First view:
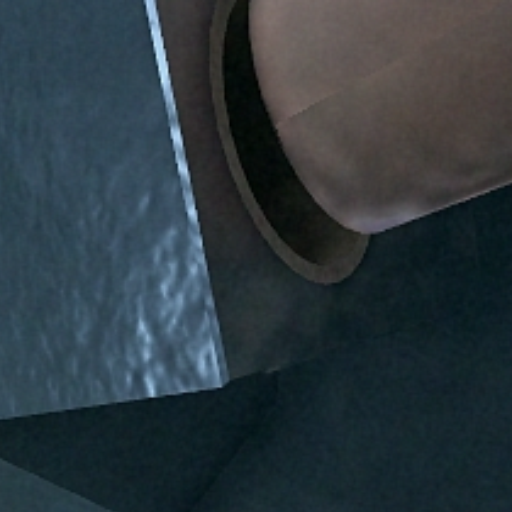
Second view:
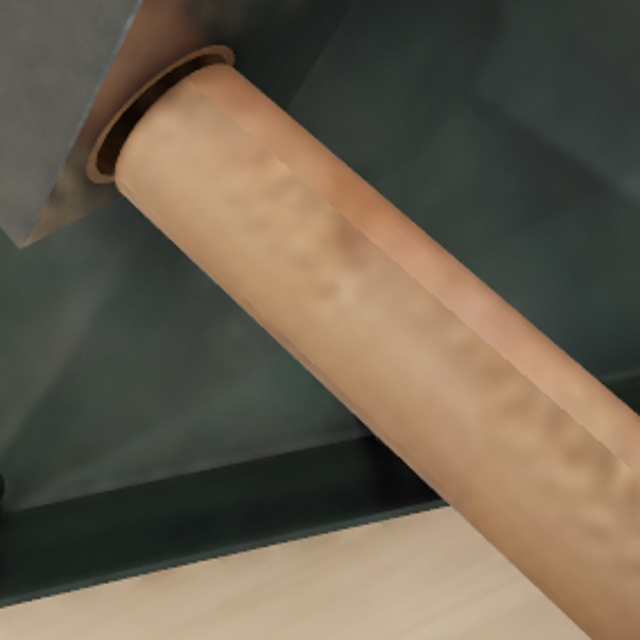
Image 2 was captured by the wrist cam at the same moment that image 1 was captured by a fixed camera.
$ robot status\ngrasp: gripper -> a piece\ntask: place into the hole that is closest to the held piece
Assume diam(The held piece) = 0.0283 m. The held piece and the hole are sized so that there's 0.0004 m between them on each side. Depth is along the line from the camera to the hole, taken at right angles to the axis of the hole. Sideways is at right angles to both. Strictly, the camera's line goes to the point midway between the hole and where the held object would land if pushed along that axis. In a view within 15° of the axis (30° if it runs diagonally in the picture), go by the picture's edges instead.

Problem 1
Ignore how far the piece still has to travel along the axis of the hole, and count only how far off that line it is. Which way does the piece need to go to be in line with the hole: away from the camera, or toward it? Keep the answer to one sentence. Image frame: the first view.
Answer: It needs to go away from the camera.

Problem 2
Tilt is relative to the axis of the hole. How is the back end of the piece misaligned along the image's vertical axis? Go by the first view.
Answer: Tilted up

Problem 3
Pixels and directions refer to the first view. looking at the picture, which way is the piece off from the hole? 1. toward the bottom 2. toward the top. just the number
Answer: 2

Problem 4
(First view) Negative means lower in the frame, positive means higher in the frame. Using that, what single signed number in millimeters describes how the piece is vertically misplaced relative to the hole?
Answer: +1.8 mm

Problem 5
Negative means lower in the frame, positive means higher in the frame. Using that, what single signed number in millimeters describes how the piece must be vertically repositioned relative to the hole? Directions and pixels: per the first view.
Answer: -1.8 mm
